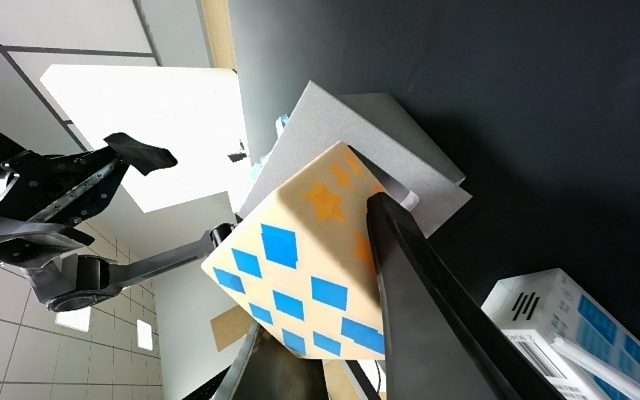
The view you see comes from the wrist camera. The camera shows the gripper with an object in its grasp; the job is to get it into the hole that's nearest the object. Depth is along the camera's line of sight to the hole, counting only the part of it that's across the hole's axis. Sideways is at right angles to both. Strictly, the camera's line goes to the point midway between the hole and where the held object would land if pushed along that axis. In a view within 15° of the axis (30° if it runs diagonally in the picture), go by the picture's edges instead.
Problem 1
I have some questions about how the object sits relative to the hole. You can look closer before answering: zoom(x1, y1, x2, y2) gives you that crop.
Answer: zoom(200, 110, 480, 390)
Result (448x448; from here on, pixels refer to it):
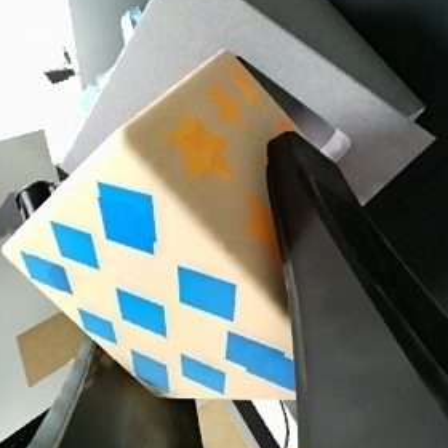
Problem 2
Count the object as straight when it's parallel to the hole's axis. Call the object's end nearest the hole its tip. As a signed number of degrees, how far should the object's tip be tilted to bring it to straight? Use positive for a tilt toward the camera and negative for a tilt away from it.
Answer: -16°
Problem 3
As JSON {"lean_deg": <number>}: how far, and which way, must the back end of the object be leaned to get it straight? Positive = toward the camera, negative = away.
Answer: {"lean_deg": 16}
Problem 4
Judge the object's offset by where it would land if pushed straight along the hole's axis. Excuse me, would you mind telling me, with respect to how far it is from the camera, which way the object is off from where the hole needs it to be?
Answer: Too near the camera
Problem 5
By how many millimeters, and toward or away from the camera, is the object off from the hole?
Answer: 1 mm toward the camera.
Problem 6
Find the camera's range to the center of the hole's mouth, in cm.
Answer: 12.7 cm
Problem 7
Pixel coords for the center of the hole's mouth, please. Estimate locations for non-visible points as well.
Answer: x=242, y=153
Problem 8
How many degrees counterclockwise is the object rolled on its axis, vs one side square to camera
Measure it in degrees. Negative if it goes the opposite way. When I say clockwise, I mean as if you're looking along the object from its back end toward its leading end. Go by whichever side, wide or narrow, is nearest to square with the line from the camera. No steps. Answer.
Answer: -23
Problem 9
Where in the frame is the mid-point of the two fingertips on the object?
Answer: x=210, y=209
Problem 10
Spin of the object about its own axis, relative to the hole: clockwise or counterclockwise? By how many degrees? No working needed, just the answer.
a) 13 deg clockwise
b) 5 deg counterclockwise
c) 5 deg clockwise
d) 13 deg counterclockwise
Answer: a
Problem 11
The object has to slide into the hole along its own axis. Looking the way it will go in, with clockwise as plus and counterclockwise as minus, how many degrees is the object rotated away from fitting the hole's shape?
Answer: +13°
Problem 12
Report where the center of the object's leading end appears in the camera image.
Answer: x=224, y=163
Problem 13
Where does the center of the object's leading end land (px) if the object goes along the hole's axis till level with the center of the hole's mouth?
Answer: x=233, y=146
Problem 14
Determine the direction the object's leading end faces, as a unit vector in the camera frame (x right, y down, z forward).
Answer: [0.37, -0.46, 0.81]
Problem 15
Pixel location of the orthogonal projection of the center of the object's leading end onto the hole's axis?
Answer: x=235, y=171
